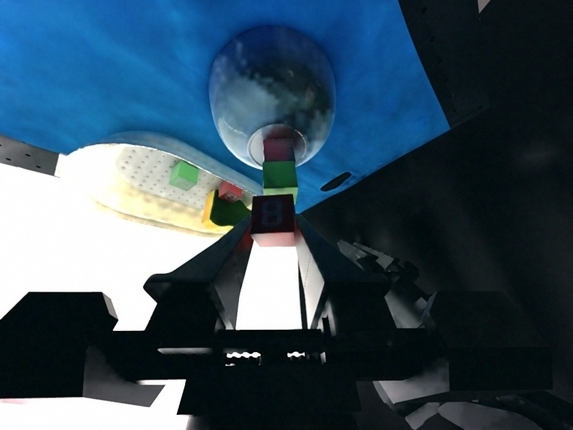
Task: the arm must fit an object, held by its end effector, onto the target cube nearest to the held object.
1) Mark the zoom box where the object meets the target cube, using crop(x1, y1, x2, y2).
crop(220, 120, 360, 260)
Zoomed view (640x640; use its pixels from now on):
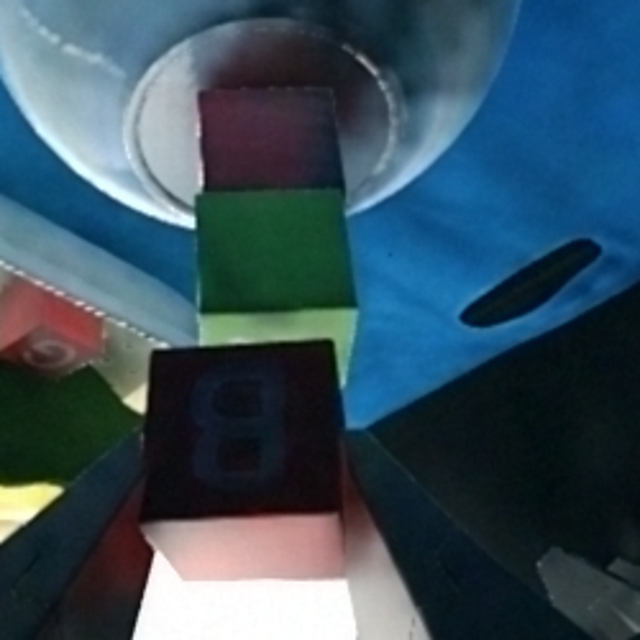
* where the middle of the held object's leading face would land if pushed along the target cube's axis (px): [249, 311]
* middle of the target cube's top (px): [277, 356]
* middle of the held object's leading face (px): [255, 389]

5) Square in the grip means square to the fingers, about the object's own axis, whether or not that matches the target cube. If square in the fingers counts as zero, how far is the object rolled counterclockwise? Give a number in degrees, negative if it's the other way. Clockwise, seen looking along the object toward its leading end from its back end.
8

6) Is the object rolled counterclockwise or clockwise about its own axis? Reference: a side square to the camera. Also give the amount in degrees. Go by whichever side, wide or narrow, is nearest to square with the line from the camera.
counterclockwise, 10 degrees
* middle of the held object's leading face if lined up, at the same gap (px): [283, 429]
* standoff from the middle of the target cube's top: 16.1 mm
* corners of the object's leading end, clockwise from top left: [148, 346], [334, 335], [347, 425], [190, 433]
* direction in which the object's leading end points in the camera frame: [0.00, -0.89, 0.46]

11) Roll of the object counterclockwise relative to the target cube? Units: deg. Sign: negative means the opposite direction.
9

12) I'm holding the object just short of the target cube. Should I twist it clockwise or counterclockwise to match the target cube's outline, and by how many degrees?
Clockwise, 9 degrees.

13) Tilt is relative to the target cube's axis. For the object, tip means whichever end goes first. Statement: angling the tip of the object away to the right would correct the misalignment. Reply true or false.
false

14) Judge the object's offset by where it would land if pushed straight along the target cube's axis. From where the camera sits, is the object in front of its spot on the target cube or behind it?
in front

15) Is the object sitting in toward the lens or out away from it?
in
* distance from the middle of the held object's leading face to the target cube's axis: 16.6 mm
